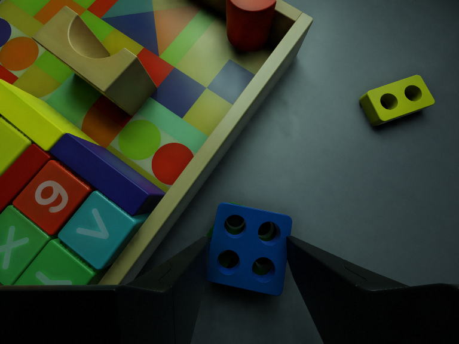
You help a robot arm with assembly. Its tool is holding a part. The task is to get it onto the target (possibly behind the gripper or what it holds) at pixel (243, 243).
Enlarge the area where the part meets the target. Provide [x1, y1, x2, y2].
[130, 120, 310, 300]
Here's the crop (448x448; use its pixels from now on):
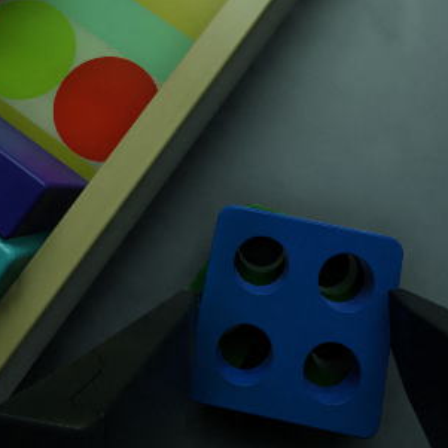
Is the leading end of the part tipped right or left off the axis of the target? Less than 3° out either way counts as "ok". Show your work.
Leading end at [292, 308]
10 mm back along its center line: [296, 319]
If it were straight, that would be at [297, 319]
The difference has a component of 0.2 px left
At about 4.44 px/mm, that's 0.2 / 4.44 = 0.0 mm
Its back end leans asin(0.0 / 10) = 0° that way
Answer: ok
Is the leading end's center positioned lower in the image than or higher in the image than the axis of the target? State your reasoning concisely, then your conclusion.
Leading end at [292, 308], target at [283, 307]
Gap along the axis ≈ 3.8 mm
Pushed straight on, it lands at [290, 304]
Its miss has a component of 2.9 px up in the image
Scale that way ≈ 4.08 px/mm
Offset = 2.9 / 4.08 = 0.7 mm
Answer: Higher
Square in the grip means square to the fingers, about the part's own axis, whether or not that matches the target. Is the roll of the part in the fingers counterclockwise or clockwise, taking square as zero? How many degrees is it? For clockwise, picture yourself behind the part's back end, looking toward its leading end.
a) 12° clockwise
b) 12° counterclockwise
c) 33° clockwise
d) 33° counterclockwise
a
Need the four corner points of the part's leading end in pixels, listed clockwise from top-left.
[222, 202], [393, 236], [367, 422], [185, 383]
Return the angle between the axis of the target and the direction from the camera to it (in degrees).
15
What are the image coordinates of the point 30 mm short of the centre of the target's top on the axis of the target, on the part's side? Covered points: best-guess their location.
[296, 348]
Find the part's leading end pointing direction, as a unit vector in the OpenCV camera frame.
[0.00, 0.15, 0.99]
